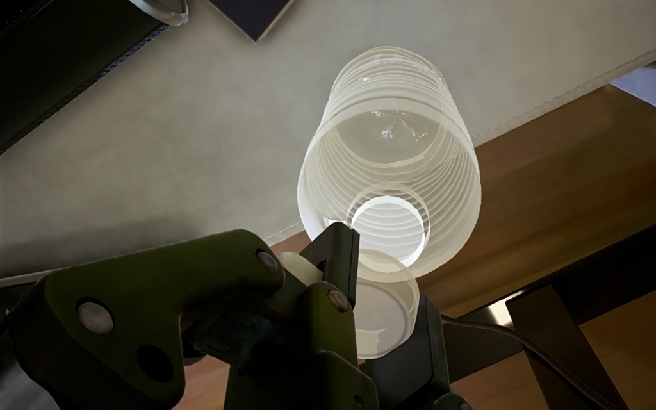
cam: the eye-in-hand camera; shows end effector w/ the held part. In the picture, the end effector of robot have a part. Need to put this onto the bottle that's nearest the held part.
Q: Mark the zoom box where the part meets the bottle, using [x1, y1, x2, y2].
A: [240, 170, 480, 410]
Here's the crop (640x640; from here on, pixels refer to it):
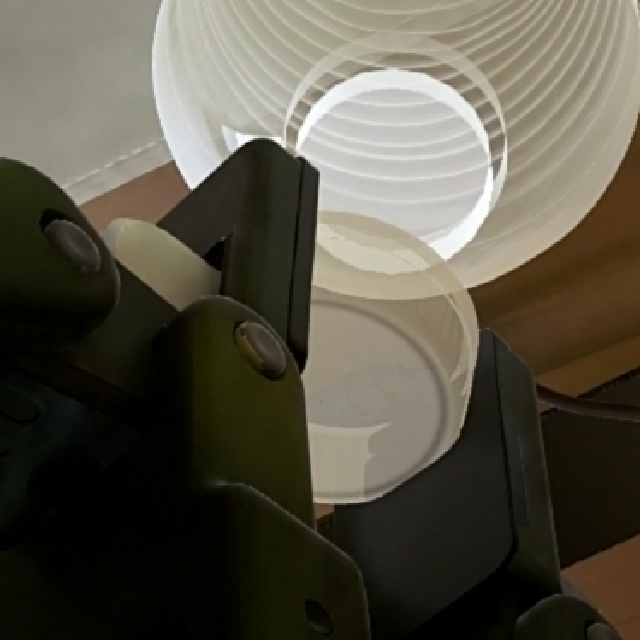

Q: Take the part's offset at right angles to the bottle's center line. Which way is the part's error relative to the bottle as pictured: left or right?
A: Left

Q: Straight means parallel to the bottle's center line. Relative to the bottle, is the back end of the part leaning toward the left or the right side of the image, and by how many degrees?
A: Toward the left side, 5 degrees

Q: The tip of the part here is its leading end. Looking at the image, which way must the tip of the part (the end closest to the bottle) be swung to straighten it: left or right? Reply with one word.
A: left

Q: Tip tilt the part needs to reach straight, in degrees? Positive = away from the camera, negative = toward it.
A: +12°

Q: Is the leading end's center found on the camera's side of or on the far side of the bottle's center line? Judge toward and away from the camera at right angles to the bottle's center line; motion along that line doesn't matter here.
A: far side

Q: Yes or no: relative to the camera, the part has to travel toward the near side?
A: Yes
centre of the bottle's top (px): (392, 182)
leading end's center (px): (336, 327)
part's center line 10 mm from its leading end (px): (322, 391)
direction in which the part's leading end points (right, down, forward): [0.17, -0.51, 0.85]
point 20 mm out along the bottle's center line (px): (390, 255)
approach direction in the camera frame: [0.08, -0.32, 0.94]

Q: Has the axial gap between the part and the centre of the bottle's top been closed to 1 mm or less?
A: no
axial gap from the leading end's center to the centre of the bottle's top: 25.0 mm
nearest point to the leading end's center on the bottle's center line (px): (389, 276)
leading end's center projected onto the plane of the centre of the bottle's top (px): (344, 228)
